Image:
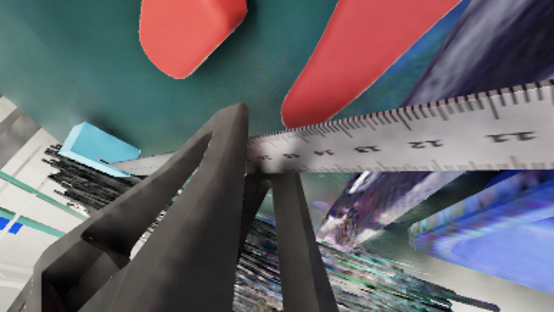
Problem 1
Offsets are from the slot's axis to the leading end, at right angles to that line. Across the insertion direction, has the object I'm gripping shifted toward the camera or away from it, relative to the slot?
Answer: It has shifted toward the camera.
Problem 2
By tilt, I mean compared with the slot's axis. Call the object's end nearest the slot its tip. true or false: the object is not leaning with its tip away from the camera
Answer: false
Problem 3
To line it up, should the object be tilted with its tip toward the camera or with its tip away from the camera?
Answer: Tilt it 10° with its tip toward the camera.
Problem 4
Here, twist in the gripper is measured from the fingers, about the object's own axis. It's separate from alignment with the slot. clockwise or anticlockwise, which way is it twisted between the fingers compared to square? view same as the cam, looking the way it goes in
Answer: anticlockwise
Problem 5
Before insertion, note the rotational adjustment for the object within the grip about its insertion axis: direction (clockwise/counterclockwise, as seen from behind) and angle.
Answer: Clockwise, 9°
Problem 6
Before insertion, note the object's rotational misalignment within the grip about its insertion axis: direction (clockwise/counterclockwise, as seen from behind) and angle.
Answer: Counterclockwise, 9°
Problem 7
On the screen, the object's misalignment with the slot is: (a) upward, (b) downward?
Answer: (b) downward
